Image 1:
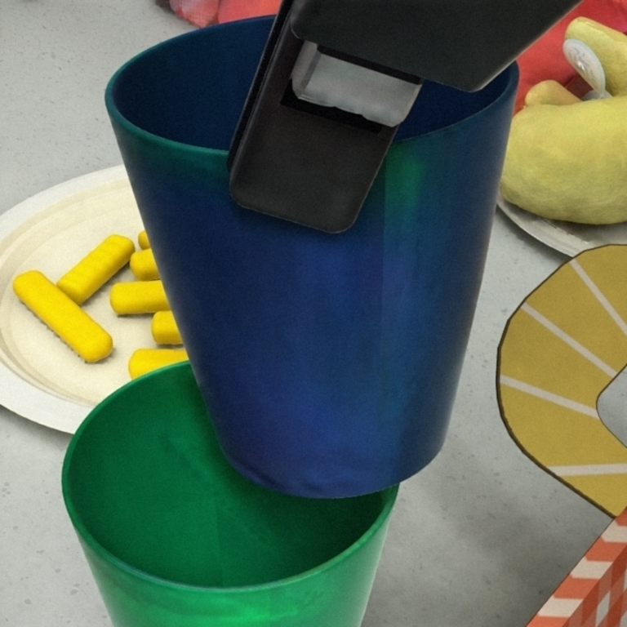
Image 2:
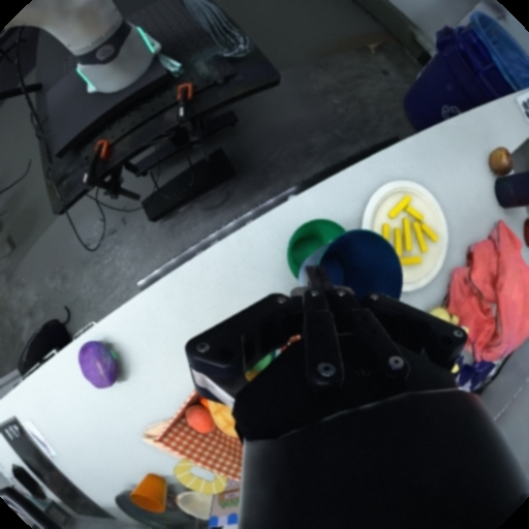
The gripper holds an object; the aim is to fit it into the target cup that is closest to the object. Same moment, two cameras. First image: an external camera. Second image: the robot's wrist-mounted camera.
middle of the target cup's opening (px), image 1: (232, 459)
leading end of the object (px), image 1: (333, 427)
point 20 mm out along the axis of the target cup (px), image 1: (228, 394)
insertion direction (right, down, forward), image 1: [0.00, 0.80, 0.61]
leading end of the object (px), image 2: (322, 277)
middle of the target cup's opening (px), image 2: (322, 254)
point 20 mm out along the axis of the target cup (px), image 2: (327, 254)
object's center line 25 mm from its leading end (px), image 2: (331, 278)
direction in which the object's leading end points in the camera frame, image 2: [-0.15, 0.00, 0.99]
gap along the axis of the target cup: 14 mm
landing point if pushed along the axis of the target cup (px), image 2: (318, 275)
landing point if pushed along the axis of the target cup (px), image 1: (332, 472)

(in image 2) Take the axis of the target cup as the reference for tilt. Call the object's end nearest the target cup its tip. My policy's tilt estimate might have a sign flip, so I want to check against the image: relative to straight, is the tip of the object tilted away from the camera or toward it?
The tip is tilted toward the camera.

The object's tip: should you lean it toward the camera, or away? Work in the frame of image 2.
away

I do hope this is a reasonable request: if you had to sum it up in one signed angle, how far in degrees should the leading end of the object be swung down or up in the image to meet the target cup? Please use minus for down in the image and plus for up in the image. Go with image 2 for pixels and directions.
+5°

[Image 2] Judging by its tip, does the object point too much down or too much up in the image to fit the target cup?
down

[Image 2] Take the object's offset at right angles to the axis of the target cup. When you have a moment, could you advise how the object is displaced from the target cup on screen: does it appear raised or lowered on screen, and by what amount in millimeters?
Lowered, 24 mm
